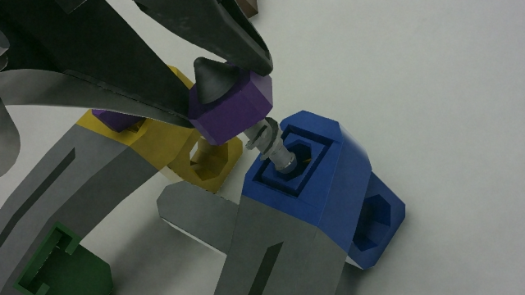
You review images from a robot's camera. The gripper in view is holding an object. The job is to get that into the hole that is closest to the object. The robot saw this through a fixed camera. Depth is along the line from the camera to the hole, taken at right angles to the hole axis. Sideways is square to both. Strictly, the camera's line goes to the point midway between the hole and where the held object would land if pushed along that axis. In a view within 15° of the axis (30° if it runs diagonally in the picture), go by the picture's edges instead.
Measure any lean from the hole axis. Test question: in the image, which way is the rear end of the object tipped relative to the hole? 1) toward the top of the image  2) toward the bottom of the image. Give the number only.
1

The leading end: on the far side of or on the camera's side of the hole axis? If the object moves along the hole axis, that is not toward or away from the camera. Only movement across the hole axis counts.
camera's side

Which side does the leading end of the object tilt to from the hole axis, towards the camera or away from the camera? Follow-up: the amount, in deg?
13° towards
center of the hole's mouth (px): (292, 160)
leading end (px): (290, 167)
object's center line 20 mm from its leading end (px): (249, 120)
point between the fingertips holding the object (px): (234, 103)
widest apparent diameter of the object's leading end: 22 px
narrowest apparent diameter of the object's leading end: 10 px
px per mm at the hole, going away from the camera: 2.3
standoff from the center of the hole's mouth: 0.0015 m
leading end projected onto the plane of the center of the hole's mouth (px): (293, 170)
